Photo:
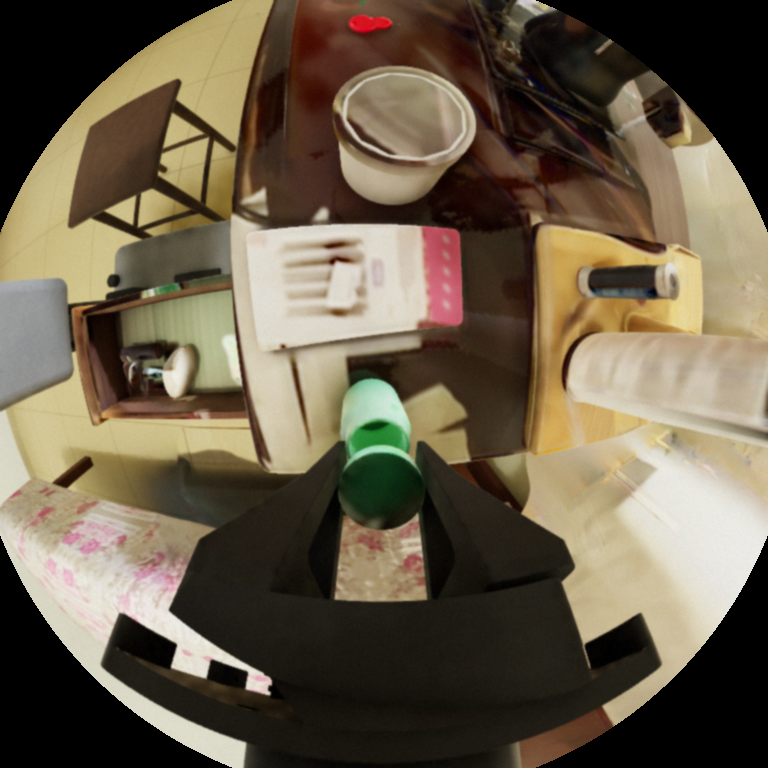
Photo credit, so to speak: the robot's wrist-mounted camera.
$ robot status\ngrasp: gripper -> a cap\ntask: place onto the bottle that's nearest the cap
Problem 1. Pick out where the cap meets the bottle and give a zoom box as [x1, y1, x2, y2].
[310, 410, 460, 560]
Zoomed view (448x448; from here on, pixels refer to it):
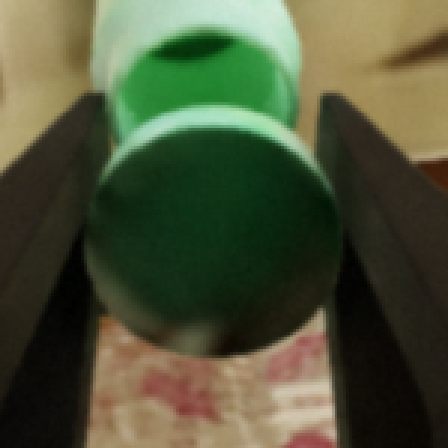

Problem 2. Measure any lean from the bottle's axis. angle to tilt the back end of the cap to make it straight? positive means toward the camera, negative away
-15.9°

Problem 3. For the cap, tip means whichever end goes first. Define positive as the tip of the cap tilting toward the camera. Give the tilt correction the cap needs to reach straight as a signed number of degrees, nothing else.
15.9

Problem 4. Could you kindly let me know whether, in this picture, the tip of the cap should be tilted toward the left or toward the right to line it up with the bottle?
The tip should be tilted toward the left.

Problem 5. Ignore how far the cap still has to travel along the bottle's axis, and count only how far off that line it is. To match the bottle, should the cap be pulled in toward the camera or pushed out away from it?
Pulled in

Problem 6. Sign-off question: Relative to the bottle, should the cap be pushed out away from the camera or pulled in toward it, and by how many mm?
In toward the camera, 10 mm

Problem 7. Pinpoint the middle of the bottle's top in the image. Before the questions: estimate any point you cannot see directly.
(204, 113)

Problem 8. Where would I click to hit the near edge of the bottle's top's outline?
(189, 24)

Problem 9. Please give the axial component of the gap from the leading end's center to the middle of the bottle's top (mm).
8 mm

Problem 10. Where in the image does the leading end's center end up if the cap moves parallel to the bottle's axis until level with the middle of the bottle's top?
(206, 180)

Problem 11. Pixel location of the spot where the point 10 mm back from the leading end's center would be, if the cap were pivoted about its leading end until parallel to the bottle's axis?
(221, 266)
